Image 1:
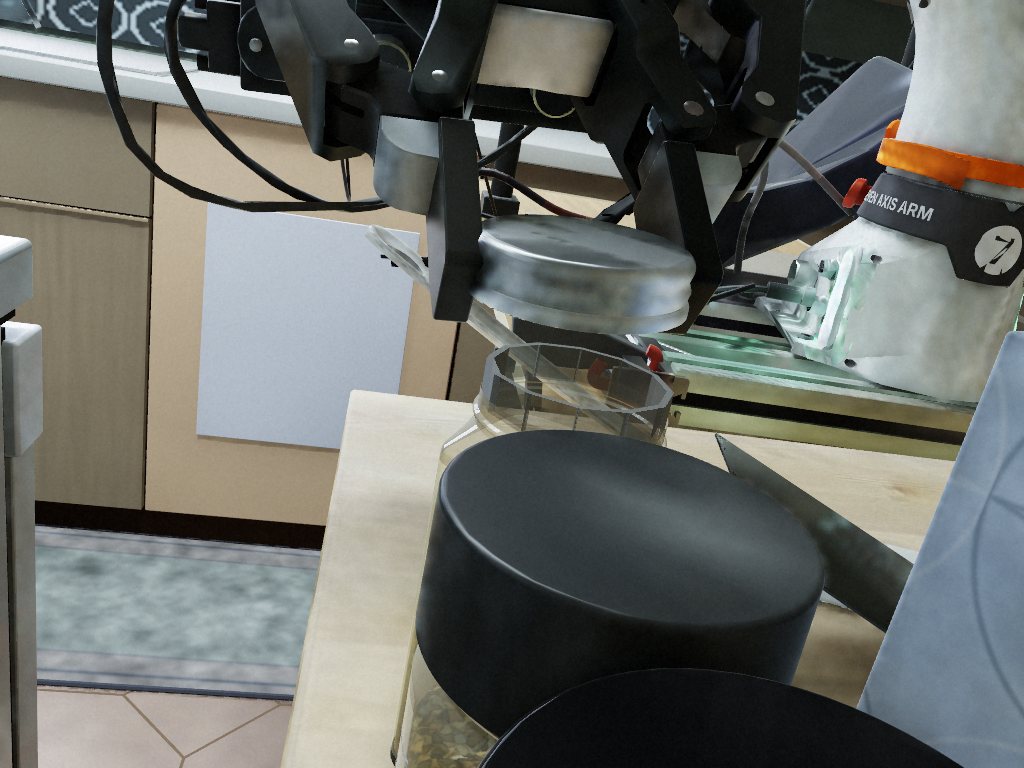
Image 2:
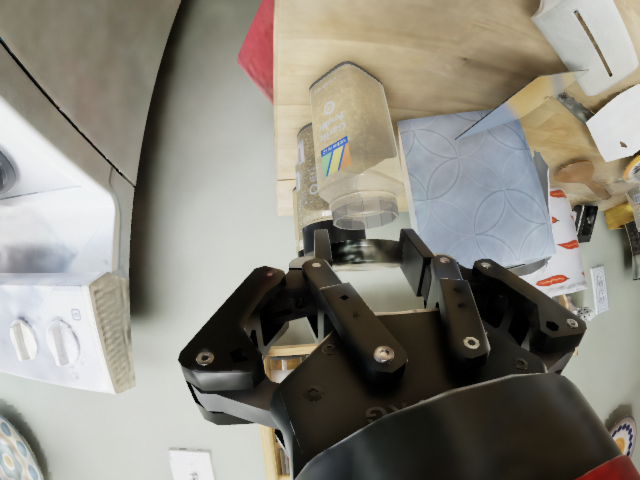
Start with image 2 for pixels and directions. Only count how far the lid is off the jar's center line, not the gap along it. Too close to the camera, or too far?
Too close.
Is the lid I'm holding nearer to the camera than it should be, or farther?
It's nearer than it should be.
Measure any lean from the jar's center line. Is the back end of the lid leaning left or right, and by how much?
Left, 3°
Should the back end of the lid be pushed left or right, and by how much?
Right, 3°
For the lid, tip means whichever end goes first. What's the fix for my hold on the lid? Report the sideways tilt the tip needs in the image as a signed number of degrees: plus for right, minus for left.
-3°
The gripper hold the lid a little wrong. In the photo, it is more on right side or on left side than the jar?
Left side
